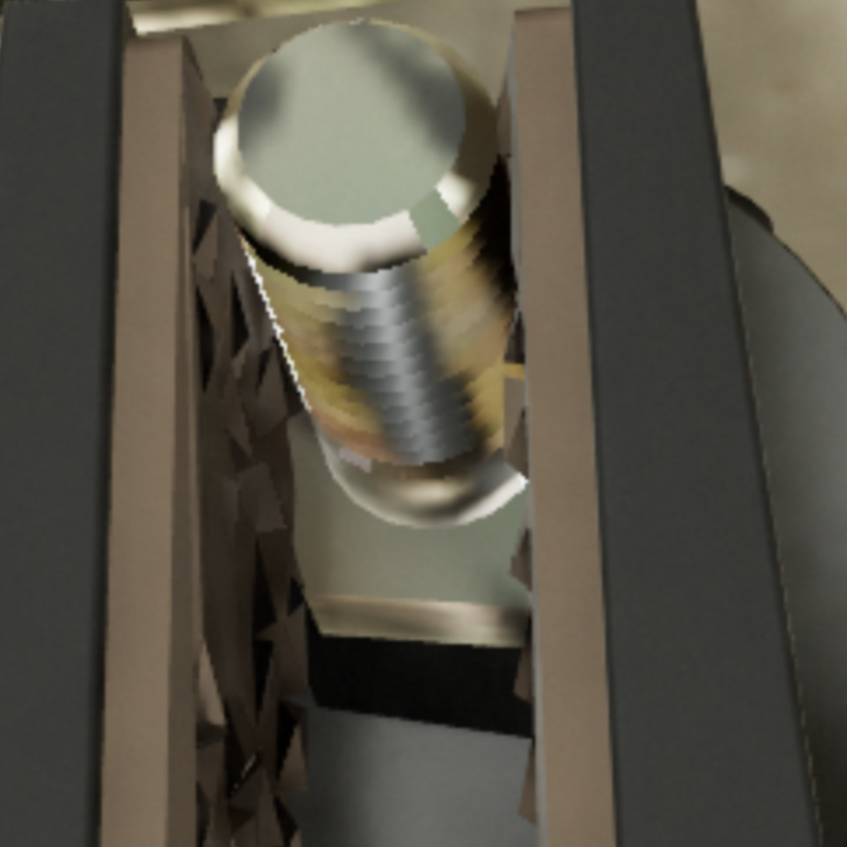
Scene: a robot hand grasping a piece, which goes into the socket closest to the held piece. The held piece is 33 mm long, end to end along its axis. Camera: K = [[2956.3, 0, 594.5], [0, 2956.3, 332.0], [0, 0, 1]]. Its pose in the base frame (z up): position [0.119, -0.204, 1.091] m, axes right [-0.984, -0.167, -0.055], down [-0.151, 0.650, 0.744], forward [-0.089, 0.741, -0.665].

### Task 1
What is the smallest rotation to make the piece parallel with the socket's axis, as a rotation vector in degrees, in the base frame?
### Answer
[1, -4, -11]
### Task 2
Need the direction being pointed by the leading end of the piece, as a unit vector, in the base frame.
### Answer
[-0.20, 0.93, -0.32]
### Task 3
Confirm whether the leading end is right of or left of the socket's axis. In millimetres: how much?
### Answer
Left, 1.0 mm
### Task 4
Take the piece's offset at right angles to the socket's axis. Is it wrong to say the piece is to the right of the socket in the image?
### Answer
Yes
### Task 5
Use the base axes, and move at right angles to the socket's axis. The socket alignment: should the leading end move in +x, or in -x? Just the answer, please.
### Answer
-x
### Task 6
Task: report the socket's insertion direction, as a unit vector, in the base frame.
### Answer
[0.00, 0.95, -0.31]
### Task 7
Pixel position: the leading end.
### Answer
(450, 473)
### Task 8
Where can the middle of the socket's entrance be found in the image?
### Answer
(454, 539)
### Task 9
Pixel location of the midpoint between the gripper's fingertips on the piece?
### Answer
(392, 189)
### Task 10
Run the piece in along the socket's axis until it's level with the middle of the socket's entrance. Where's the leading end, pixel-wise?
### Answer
(433, 533)
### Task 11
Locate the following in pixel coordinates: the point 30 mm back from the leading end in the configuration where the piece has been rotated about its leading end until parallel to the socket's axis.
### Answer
(533, 176)
